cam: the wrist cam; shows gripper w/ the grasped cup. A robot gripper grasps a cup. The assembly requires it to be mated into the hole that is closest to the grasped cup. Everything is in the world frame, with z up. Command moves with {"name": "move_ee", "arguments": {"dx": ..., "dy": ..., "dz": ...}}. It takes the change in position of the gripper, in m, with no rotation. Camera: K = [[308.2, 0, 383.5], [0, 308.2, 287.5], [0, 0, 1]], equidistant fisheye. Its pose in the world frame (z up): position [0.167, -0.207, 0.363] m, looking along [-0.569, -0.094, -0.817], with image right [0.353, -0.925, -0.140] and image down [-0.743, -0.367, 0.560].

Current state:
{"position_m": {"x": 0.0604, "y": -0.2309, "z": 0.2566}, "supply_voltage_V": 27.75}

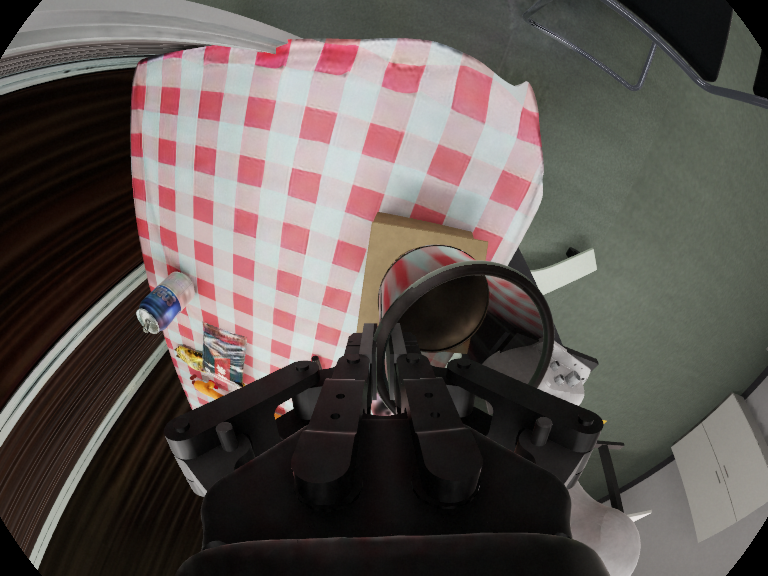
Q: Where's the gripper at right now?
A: {"x": 0.0604, "y": -0.2309, "z": 0.2566}
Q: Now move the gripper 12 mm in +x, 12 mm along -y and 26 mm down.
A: {"name": "move_ee", "arguments": {"dx": 0.0120, "dy": -0.0120, "dz": -0.0260}}
